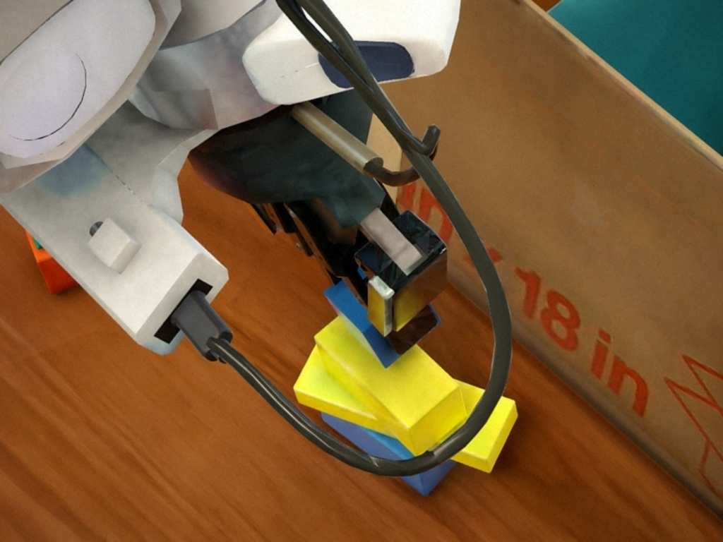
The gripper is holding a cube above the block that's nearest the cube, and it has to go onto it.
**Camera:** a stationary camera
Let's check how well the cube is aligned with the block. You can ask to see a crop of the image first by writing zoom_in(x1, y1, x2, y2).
zoom_in(290, 230, 560, 500)
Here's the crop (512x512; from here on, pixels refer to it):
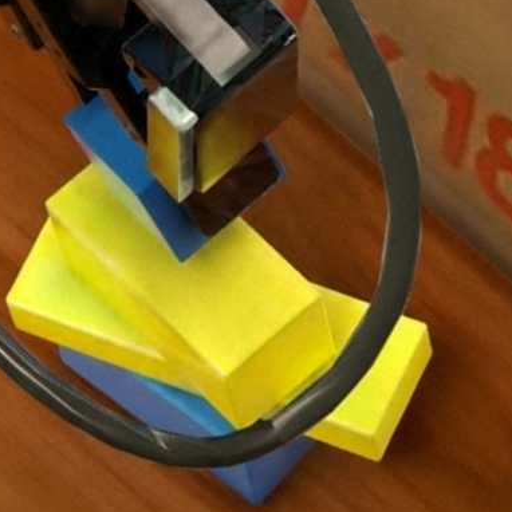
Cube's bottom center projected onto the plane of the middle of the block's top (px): (204, 207)
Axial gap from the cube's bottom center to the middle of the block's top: 11.6 mm
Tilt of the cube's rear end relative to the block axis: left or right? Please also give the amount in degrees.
10° left
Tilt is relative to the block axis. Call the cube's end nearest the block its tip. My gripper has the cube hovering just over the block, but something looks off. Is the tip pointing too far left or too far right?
Too far right.
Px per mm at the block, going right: 4.6
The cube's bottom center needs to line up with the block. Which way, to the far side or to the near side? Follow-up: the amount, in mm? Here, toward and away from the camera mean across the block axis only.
7.8 mm to the near side
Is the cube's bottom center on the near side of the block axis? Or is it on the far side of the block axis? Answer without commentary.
Far side
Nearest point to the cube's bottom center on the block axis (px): (174, 221)
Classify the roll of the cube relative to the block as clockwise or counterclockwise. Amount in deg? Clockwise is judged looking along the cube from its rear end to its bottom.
4° clockwise
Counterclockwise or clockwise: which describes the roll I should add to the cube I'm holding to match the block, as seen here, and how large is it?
Counterclockwise, 4°.
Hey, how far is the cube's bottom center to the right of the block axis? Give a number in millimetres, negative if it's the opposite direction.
7.1
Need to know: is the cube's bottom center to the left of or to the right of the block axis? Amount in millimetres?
7.1 mm right
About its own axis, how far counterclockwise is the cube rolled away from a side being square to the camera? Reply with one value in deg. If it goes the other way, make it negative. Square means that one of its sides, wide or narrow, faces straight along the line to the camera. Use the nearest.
10
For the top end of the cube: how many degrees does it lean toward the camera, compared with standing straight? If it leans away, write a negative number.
-7°
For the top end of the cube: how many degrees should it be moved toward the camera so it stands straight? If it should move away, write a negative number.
+7°
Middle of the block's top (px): (181, 246)
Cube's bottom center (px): (198, 182)
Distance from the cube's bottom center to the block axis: 10.6 mm
